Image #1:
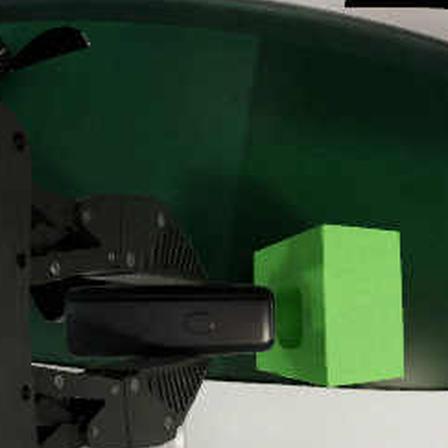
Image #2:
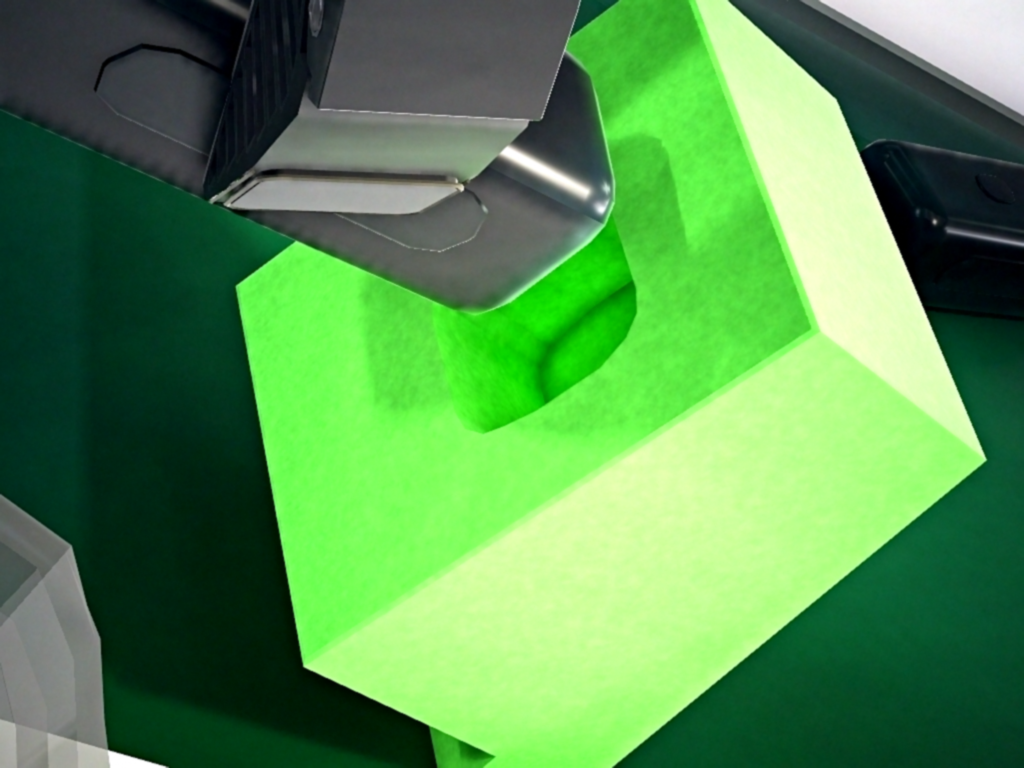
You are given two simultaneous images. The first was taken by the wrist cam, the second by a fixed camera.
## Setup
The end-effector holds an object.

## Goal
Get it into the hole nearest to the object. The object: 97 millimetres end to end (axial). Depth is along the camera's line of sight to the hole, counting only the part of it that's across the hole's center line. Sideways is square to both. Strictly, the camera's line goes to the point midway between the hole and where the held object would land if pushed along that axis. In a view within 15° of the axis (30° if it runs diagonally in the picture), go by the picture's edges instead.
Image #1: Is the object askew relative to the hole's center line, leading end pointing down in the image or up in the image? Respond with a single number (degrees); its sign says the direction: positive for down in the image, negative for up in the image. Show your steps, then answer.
Leading end at x=270, y=317
50 mm back along its center line: x=167, y=319
If it were straight, that would be at x=169, y=319
The difference has a component of 0.6 px down in the image
At about 2.18 px/mm, that's 0.6 / 2.18 = 0.3 mm
Its tail end leans asin(0.3 / 50) = 0° that way
Final answer: 0
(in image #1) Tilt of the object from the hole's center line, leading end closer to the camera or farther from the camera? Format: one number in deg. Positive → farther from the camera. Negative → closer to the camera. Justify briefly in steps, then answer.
If it were straight, the object would be seen about 68° from end-on
It's seen about 76° from end-on
Its tail end leans 76 - 68 = 8° farther from the camera, so its leading end points closer to the camera
Final answer: -8
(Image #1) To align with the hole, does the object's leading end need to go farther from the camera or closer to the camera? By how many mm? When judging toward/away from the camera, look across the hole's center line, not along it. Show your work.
Image #1: leading end at x=270, y=317, hole at x=288, y=316
Image #2: leading end at x=541, y=196, hole at x=530, y=304
Let g be the gap along the axis, d the offset away from image #1's camera, and s the offset downward in image #1
s ≈ 0.1 mm
In image #1 it looks 8.8 mm out along the axis: 0.91 g + 0.42 d = 8.8
In image #2 it looks -13.2 mm across the axis (down is positive): 0.87 d + 0.5 s = -13.2
Solving: g = 16.7 mm, d = -15.2 mm
Final answer: Farther, 15.2 mm
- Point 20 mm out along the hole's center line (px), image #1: x=253, y=317
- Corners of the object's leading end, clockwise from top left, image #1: x=263, y=287, x=277, y=289, x=277, y=349, x=264, y=341
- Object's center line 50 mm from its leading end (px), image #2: x=257, y=54
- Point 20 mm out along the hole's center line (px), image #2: x=443, y=245
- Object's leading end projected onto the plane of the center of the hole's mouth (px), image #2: x=612, y=249
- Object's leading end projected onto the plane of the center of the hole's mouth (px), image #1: x=300, y=316
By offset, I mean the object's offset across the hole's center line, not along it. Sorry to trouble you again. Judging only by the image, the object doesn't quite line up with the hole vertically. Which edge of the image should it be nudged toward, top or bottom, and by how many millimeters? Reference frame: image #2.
Bottom, 13.4 mm
